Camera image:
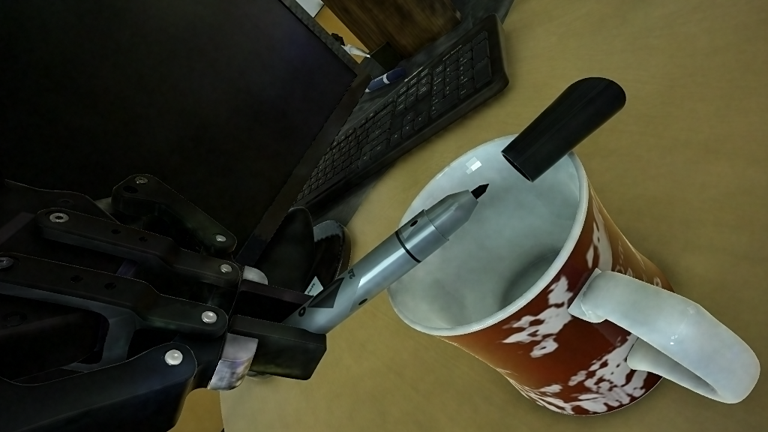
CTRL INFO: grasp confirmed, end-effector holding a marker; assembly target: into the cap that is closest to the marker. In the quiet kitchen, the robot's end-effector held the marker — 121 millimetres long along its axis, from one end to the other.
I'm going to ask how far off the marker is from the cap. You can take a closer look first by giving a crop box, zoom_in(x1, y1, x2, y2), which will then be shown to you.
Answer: zoom_in(430, 110, 560, 240)
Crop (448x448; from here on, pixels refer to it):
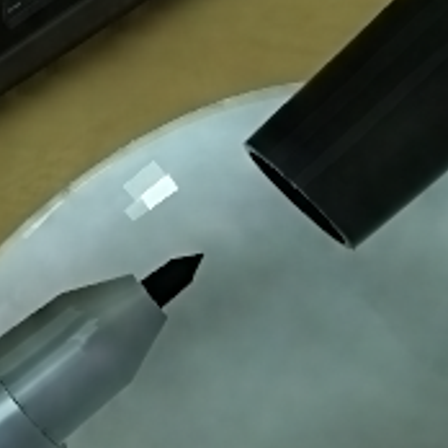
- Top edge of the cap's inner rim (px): (249, 149)
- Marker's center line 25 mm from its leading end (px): (15, 400)
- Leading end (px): (204, 252)
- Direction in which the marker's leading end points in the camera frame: [0.75, -0.62, -0.23]
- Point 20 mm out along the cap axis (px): (155, 330)
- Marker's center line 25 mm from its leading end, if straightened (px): (30, 416)
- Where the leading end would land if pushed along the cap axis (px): (283, 178)
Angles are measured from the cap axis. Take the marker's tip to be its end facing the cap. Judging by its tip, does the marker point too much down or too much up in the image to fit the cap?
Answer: down
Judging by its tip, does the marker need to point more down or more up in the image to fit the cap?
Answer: up
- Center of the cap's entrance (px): (297, 197)
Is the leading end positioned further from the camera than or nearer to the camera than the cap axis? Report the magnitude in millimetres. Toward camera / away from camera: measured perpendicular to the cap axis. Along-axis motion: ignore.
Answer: Unclear from this view: probably between 13.0 mm nearer and 0.0 mm. I'd look again from closer, or from another side.
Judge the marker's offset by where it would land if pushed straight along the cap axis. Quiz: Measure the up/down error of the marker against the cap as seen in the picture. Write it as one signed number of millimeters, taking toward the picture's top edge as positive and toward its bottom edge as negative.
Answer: +2.4 mm
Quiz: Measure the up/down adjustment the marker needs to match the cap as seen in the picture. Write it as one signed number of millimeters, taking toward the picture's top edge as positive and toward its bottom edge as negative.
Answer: -2.4 mm
